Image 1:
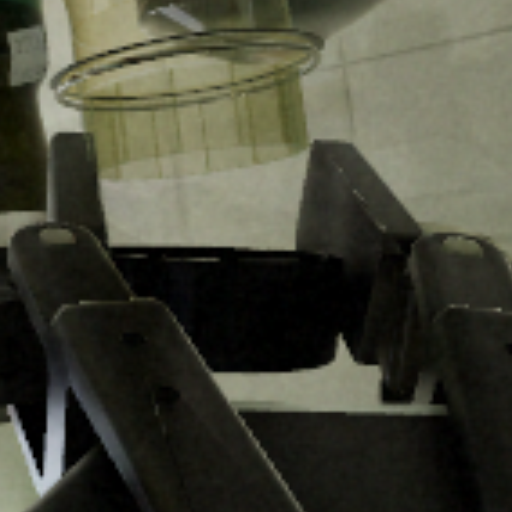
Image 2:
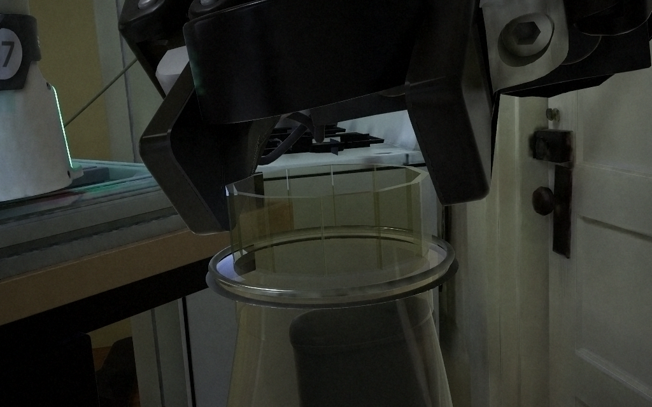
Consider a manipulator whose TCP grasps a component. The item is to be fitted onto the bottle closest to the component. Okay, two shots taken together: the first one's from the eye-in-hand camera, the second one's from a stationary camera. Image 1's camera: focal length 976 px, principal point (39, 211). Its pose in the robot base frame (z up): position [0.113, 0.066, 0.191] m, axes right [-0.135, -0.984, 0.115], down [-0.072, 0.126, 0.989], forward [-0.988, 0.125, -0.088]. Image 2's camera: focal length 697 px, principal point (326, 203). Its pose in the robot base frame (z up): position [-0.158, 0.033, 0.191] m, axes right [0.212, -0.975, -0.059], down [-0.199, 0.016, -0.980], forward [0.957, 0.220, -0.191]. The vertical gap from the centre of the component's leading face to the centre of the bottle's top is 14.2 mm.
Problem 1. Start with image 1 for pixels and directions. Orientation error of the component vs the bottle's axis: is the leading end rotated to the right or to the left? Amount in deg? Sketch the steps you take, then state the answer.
Leading end at (210, 251)
10 mm back along its center line: (207, 314)
If it were straight, that would be at (218, 314)
The difference has a component of 10.4 px to the left
At about 6.43 px/mm, that's 10.4 / 6.43 = 1.6 mm
Its back end leans asin(1.6 / 10) = 9° that way, so its leading end points to the right
Final answer: 9° right
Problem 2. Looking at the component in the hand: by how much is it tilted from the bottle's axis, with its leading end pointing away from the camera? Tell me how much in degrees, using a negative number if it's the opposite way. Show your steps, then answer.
If it were straight, the component would be seen about 89° from end-on
It's seen about 93° from end-on
Its back end leans 93 - 89 = 4° further from the camera, so its leading end points nearer to the camera
Final answer: -4
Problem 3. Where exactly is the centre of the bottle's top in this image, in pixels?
(196, 164)
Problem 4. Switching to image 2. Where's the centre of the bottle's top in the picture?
(326, 178)
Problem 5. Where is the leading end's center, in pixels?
(322, 94)
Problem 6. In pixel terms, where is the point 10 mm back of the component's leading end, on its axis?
(308, 34)
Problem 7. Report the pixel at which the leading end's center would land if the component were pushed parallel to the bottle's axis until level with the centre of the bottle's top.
(327, 178)
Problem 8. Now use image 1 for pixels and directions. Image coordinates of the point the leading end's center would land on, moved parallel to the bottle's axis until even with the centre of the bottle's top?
(198, 163)
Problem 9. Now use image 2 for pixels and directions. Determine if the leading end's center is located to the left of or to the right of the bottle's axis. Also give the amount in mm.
0.3 mm right
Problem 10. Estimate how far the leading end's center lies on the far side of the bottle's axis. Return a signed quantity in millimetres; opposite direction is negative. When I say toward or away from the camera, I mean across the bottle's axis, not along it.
-0.2
